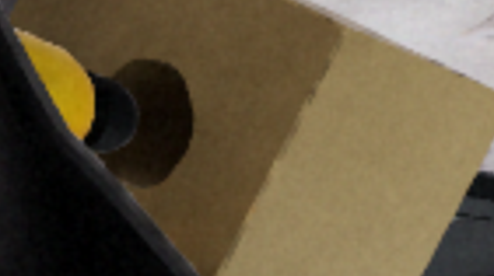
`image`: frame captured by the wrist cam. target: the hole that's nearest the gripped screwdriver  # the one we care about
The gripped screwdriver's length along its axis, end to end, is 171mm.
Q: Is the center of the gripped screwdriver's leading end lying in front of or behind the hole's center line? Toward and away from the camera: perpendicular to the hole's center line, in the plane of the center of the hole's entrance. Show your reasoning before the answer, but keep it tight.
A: Leading end at [119, 118], hole at [140, 121]
Gap along the axis ≈ 12.9 mm
Pushed straight in, it lands at [172, 133]
Its miss has a component of 33.2 px toward the viewer
Scale that way ≈ 4.57 px/mm
Offset = 33.2 / 4.57 = 7.3 mm
=> in front

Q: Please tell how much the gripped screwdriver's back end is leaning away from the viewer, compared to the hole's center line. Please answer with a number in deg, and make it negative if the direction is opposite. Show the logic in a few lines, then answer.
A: If it were straight, the gripped screwdriver would be seen about 44° from end-on
It's seen about 43° from end-on
Its back end leans 44 - 43 = 1° toward the viewer, so its leading end points away from the viewer
=> -1

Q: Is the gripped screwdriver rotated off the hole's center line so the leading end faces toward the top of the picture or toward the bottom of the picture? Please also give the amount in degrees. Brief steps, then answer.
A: Leading end at [119, 118]
10 mm back along its center line: [75, 109]
If it were straight, that would be at [75, 106]
The difference has a component of 2.8 px toward the bottom of the picture
At about 6.51 px/mm, that's 2.8 / 6.51 = 0.4 mm
Its back end leans asin(0.4 / 10) = 2° that way, so its leading end points toward the top of the picture
=> up, 2°

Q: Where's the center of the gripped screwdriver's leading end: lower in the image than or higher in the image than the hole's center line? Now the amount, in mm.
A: lower, 0.5 mm

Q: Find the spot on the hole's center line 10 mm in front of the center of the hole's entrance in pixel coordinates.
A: [100, 110]
